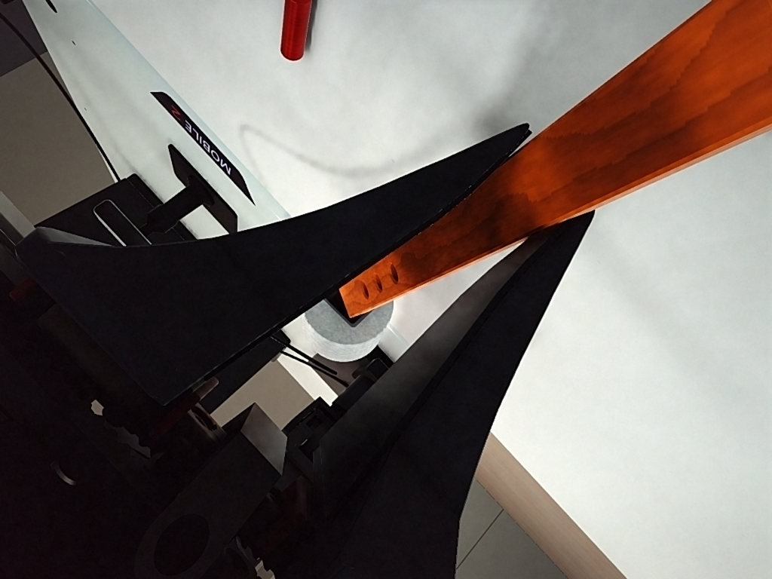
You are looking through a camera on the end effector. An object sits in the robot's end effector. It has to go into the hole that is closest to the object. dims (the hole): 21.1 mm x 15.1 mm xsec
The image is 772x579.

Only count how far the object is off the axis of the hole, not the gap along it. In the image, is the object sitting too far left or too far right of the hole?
Right

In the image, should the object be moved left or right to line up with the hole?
Left

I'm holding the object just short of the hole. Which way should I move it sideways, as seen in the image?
Left.

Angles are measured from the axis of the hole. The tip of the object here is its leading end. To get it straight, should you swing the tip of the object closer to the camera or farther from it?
closer

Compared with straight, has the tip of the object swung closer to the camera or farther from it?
farther

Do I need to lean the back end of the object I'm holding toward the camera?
No.

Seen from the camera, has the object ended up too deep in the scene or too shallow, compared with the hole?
Too shallow

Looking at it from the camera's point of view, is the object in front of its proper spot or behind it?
front

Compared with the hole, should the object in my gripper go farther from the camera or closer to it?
It should go farther from the camera.

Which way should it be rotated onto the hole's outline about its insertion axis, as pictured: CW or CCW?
CCW

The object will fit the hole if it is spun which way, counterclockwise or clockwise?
counterclockwise

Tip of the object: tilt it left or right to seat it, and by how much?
Right by 10°

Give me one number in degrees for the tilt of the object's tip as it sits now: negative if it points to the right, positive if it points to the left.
+10°

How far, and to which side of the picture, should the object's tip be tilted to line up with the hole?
10° to the right

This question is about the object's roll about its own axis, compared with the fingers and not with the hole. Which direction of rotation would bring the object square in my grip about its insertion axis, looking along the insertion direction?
Counterclockwise

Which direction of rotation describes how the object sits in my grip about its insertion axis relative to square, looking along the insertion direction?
Clockwise
